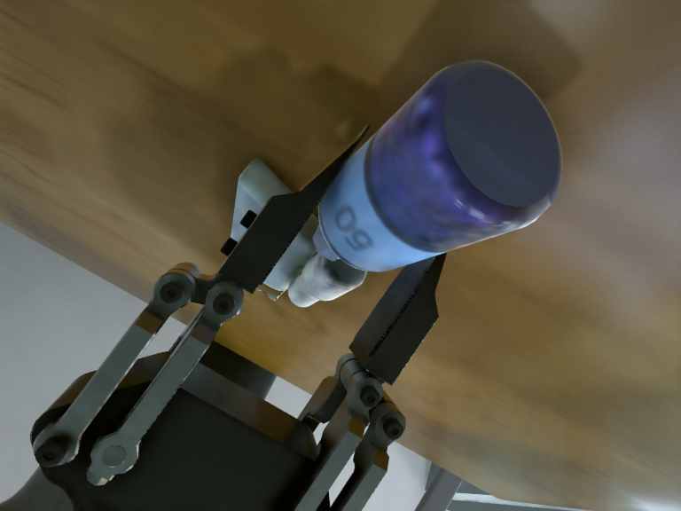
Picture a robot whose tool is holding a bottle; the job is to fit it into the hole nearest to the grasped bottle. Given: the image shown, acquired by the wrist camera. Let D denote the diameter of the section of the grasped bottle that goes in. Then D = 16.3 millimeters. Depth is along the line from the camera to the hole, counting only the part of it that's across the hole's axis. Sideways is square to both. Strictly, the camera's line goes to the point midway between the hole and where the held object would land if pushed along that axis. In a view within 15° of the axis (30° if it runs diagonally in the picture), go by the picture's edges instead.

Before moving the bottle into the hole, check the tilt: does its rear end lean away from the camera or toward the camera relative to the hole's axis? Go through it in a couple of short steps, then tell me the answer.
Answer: If it were straight, the bottle would be seen about 36° from end-on
It's seen about 26° from end-on
Its rear end leans 36 - 26 = 10° toward the camera, so its leading end points away from the camera
Answer: toward
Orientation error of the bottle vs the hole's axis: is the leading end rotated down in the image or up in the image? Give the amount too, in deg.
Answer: 4° up
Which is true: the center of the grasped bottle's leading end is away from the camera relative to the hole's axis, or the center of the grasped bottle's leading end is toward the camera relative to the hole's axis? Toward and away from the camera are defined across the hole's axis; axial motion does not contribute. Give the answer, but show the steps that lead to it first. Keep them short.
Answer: Leading end at (332, 240), hole at (346, 263)
Gap along the axis ≈ 4.9 mm
Pushed straight in, it lands at (327, 244)
Its miss has a component of 5.5 px toward the camera
Scale that way ≈ 1.89 px/mm
Offset = 5.5 / 1.89 = 2.9 mm
Answer: toward
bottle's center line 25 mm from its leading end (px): (357, 225)
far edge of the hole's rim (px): (360, 252)
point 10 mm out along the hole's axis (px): (358, 255)
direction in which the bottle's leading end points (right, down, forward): [-0.39, 0.19, 0.90]
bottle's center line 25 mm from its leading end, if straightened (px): (363, 216)
